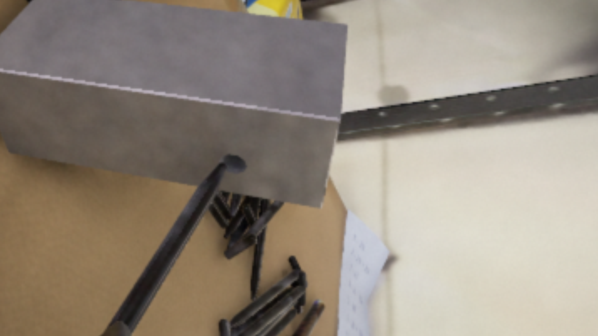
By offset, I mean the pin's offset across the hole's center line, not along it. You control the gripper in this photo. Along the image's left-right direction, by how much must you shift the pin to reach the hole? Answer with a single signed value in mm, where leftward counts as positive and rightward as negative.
-2.2 mm
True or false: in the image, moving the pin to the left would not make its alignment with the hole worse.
False
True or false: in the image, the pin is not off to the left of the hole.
False
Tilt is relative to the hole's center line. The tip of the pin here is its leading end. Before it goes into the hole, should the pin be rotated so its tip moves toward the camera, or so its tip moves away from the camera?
It should be rotated so its tip moves away from the camera.
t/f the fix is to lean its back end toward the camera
true
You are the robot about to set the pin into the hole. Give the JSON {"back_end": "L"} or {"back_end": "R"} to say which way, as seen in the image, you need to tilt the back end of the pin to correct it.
{"back_end": "R"}
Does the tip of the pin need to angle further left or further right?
Further left
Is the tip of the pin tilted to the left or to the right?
The tip is tilted to the right.
